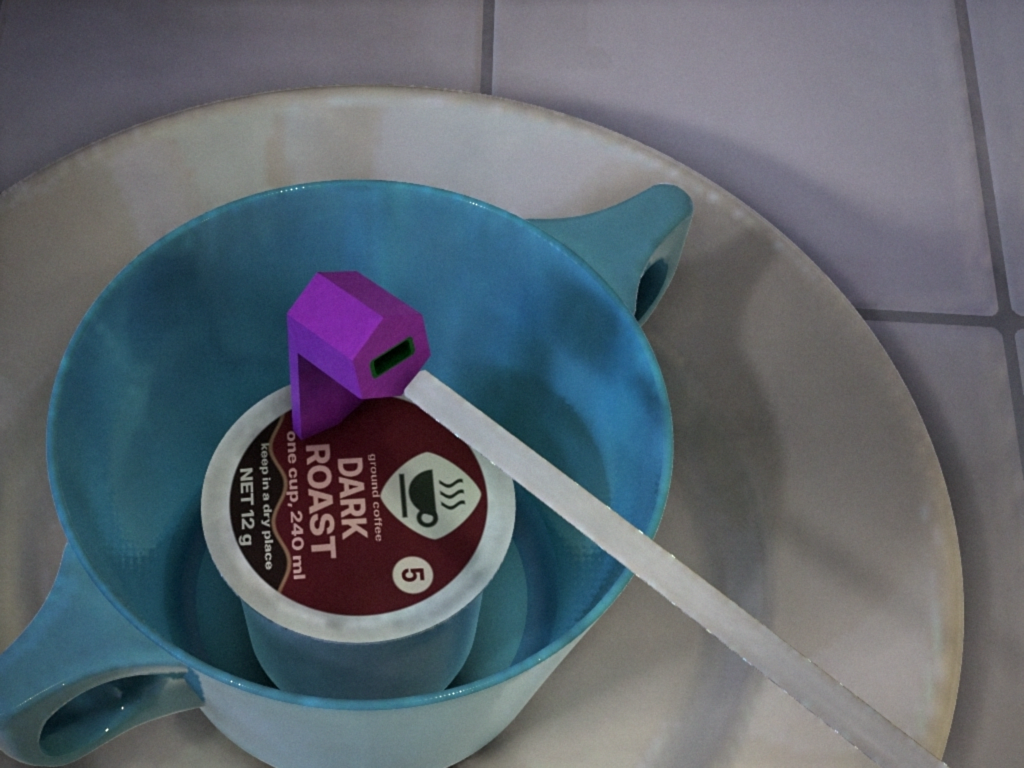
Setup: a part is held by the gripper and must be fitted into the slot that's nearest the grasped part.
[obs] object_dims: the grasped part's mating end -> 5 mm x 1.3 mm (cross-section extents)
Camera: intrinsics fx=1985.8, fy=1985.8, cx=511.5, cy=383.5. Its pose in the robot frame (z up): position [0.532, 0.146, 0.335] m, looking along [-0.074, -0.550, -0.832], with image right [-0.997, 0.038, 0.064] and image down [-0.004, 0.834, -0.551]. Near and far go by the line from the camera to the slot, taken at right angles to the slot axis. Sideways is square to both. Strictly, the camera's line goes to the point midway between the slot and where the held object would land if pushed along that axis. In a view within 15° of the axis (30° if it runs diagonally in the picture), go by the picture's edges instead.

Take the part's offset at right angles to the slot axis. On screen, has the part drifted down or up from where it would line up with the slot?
Down
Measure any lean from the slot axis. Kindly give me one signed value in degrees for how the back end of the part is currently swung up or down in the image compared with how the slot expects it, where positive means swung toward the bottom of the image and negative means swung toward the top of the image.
+2°
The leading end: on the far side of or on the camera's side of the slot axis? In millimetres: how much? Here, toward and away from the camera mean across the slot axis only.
Far side, 4.1 mm
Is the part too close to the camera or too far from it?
Too far
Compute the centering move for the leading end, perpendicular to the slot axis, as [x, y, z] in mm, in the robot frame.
[1.7, -0.4, 3.9]
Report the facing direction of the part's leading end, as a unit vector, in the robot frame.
[0.58, -0.76, -0.31]
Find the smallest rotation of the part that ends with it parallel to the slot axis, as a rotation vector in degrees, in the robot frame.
[1, 0, 2]
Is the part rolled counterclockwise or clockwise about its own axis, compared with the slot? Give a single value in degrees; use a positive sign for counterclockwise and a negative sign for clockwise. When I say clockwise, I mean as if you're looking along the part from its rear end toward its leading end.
27
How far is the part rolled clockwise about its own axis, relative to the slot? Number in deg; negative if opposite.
-27
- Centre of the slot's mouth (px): (392, 357)
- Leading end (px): (414, 382)
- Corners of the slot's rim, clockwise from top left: (373, 361), (408, 339), (411, 353), (376, 376)
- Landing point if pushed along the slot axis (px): (403, 374)
